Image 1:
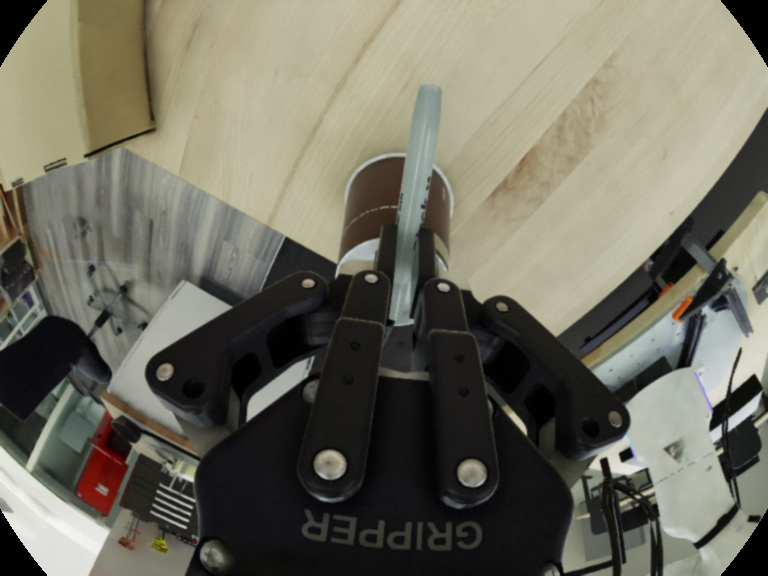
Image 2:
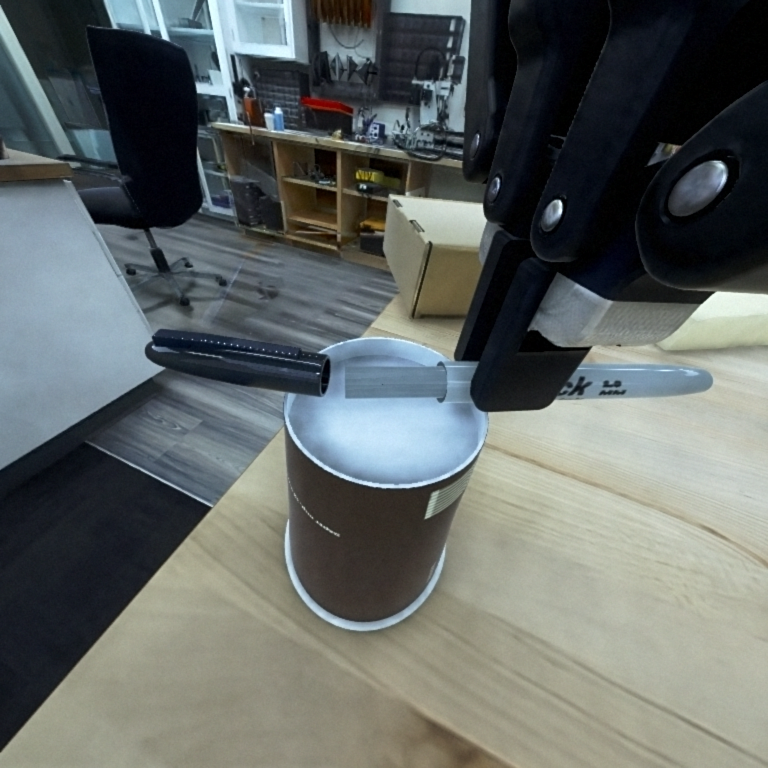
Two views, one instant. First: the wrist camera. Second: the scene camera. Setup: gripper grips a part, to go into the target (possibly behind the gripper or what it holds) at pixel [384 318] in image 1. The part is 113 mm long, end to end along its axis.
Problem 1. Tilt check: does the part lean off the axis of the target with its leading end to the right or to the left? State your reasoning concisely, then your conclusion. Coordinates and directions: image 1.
Leading end at (394, 314)
50 mm back along its center line: (407, 233)
If it were straight, that would be at (430, 238)
The difference has a component of 22.1 px to the left
At about 2.29 px/mm, that's 22.1 / 2.29 = 9.7 mm
Its rear end leans asin(9.7 / 50) = 11° that way, so its leading end points to the right
So: right

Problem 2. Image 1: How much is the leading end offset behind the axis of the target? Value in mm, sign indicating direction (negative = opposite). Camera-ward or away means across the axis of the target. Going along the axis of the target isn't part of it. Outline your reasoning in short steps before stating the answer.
Image 1: leading end at (394, 314), target at (384, 318)
Image 2: leading end at (345, 382), target at (325, 376)
Let g be the gap along the axis, d the offset away from image 1's camera, and s the offset to the right in image 1
s ≈ 3.6 mm
In image 1 it looks 3.9 mm out along the axis: 0.72 g + 0.69 d - 0.01 s = 3.9
In image 2 it looks 0.9 mm across the axis (down is positive): 0.87 d + 0.49 s = 0.9
Solving: g = 6.4 mm, d = -1.0 mm
So: -1.0

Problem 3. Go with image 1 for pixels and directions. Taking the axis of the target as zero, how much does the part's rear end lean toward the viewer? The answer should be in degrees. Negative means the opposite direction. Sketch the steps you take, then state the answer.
If it were straight, the part would be seen about 48° from end-on
It's seen about 45° from end-on
Its rear end leans 48 - 45 = 3° toward the viewer, so its leading end points away from the viewer
So: 3

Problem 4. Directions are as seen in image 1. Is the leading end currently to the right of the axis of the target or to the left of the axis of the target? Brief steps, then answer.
Leading end at (394, 314), target at (384, 318)
Gap along the axis ≈ 6.3 mm
Pushed straight in, it lands at (390, 322)
Its miss has a component of 6.5 px to the right
Scale that way ≈ 1.81 px/mm
Offset = 6.5 / 1.81 = 3.6 mm
So: right
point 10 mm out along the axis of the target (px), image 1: (390, 305)
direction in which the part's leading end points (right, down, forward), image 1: [-0.10, 0.75, 0.65]
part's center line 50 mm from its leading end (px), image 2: (517, 381)
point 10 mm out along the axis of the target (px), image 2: (360, 381)
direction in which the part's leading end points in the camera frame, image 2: [-0.99, 0.01, -0.12]
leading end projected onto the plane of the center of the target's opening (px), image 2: (322, 379)

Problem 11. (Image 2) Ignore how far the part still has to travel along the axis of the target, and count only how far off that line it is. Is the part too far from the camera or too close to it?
Too close to the camera, by 3.6 mm.

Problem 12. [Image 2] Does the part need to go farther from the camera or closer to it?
Farther from the camera, by 3.6 mm.
